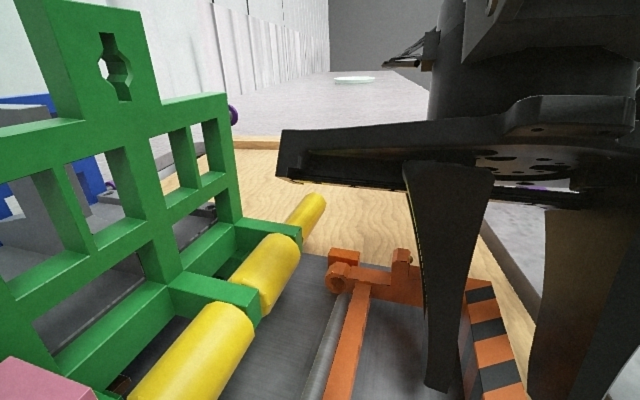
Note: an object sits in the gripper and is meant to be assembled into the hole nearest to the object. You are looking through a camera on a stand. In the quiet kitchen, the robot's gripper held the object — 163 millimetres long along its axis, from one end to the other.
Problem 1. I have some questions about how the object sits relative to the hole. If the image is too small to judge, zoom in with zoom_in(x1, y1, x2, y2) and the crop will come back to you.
zoom_in(300, 250, 400, 350)
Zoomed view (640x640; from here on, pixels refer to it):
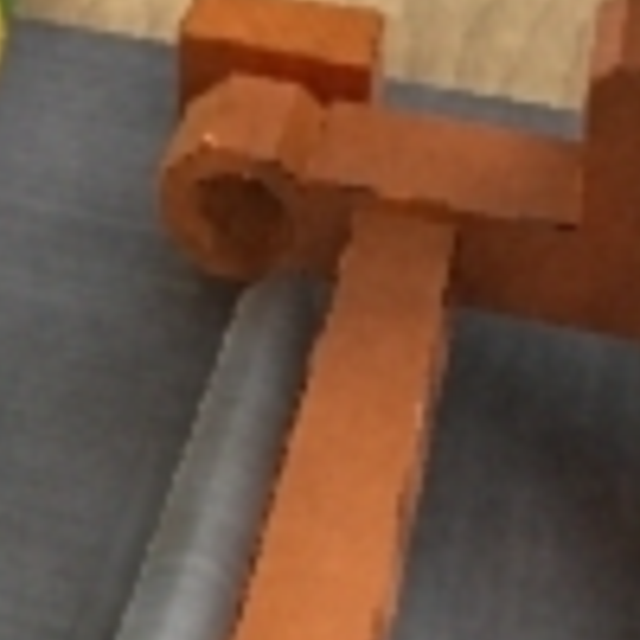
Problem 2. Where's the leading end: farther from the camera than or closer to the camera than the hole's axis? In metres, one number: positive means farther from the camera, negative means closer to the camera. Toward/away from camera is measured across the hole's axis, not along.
+0.0011
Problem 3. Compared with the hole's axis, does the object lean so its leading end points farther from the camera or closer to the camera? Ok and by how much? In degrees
12 degrees farther
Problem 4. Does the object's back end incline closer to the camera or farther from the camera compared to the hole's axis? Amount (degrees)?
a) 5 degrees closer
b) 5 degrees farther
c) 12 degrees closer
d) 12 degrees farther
c
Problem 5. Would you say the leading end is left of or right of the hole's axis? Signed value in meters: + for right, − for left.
+0.0052
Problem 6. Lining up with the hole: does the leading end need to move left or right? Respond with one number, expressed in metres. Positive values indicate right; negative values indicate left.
-0.0052
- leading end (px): (289, 280)
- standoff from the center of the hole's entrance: 0.0032 m
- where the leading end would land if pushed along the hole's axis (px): (298, 251)
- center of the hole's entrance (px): (239, 216)
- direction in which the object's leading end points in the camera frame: [0.25, -0.24, 0.94]
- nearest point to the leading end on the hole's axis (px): (228, 245)
